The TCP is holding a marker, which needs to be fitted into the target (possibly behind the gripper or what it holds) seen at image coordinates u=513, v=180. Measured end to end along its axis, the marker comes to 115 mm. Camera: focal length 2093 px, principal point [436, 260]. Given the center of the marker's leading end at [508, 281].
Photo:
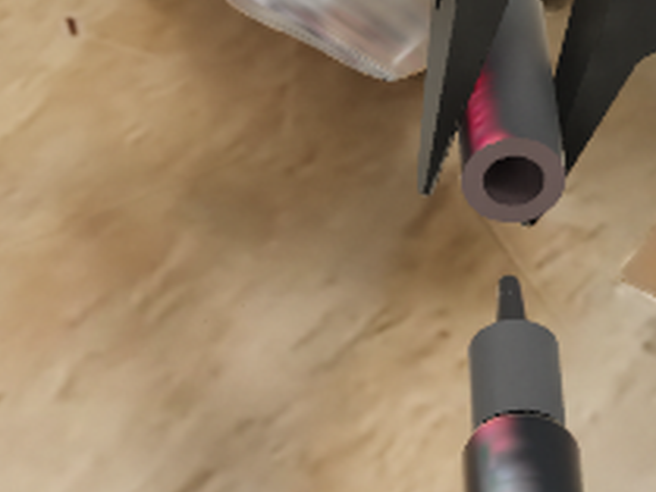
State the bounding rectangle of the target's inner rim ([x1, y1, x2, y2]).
[482, 155, 544, 205]

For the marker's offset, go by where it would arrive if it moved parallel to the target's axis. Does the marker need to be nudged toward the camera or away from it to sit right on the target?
Away from it

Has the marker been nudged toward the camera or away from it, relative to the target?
Toward it

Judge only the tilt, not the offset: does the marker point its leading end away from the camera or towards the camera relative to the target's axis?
towards

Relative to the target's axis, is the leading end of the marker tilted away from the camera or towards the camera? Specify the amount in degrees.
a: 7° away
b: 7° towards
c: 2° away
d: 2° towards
b

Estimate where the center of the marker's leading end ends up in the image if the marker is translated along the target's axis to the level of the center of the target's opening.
[495, 142]

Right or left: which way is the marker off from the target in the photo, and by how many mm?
Left, 2.0 mm

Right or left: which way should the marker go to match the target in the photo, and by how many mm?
Right, 2.0 mm

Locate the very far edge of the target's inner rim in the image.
[516, 205]

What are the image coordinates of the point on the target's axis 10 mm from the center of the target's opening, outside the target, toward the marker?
[517, 222]

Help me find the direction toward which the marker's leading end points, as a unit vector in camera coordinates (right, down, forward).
[-0.02, -0.71, 0.71]

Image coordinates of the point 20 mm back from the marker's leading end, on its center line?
[516, 395]

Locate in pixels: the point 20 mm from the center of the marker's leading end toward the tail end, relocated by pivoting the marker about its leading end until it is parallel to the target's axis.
[517, 382]

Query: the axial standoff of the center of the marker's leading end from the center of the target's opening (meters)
0.0318
